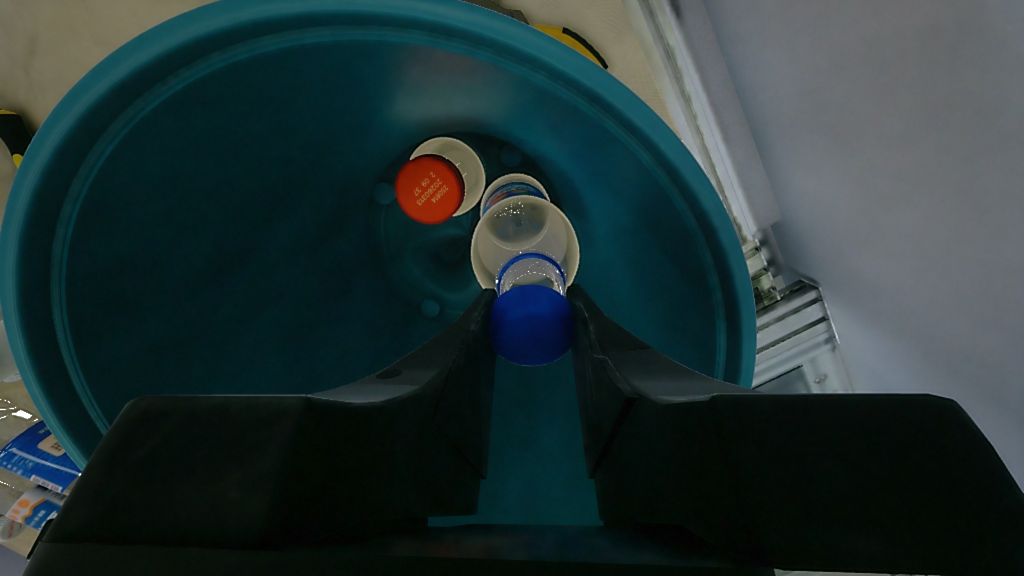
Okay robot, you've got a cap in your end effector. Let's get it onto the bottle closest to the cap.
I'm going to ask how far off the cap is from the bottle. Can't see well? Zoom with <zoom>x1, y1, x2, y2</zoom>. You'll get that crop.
<zoom>460, 250, 600, 390</zoom>
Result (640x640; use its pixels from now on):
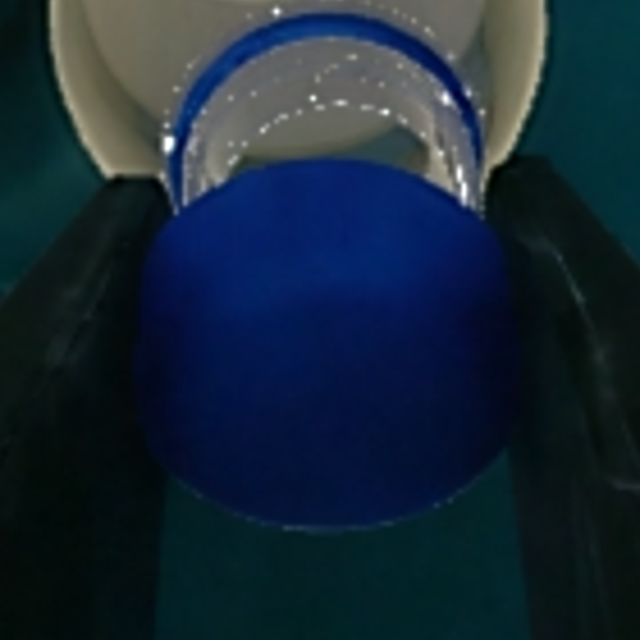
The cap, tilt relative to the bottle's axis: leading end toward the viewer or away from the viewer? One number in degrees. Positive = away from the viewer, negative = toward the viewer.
-16.3
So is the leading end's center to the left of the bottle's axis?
Yes
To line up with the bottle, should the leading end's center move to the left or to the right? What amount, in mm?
Right, 2.3 mm
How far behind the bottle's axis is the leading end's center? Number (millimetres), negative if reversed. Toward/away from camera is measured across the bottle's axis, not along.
0.2
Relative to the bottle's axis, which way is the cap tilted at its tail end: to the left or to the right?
Left
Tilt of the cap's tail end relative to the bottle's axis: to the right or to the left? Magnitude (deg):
Left, 5.7 degrees
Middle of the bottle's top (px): [337, 221]
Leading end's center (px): [324, 301]
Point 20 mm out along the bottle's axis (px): [358, 324]
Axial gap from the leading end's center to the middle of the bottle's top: 14.7 mm
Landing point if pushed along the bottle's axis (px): [312, 227]
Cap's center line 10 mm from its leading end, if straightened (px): [334, 360]
